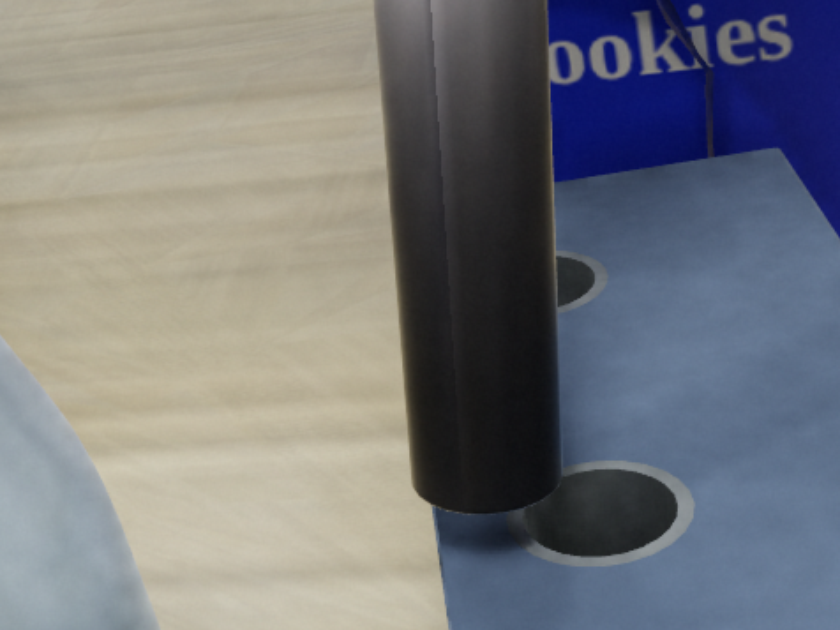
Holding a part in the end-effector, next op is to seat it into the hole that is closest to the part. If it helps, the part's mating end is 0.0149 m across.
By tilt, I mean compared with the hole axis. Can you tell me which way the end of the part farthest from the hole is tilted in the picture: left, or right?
Right
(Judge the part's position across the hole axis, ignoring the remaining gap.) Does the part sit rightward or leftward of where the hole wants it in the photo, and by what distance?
Leftward, 11 mm
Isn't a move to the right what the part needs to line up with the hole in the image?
Yes
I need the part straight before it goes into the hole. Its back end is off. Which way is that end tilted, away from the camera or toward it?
Away from the camera.
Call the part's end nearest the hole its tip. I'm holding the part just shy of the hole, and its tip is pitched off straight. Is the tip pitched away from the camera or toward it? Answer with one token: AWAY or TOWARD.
TOWARD
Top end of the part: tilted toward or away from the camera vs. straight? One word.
away
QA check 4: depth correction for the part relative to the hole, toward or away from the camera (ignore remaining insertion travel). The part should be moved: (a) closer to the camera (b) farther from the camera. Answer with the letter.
b
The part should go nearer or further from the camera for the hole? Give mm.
Further, 1 mm.
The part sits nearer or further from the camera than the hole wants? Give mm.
Nearer, 1 mm.
